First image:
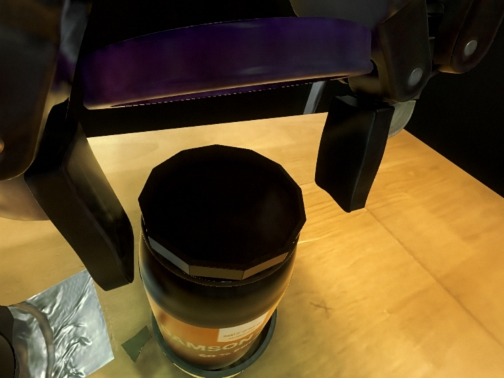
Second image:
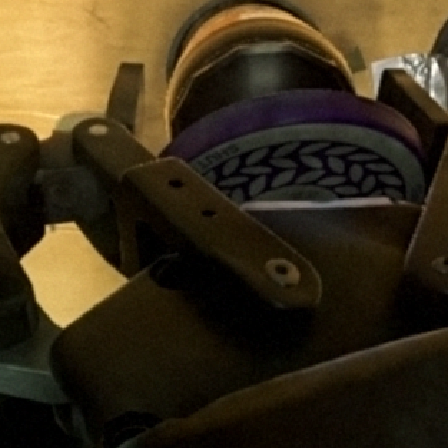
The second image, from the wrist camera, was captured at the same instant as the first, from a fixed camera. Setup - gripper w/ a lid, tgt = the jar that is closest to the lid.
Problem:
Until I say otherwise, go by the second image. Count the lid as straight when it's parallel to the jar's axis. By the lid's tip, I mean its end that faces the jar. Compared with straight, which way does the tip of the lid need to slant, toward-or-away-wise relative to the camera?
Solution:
Away from the camera
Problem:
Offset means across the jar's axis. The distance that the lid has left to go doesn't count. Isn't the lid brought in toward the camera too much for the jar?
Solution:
No
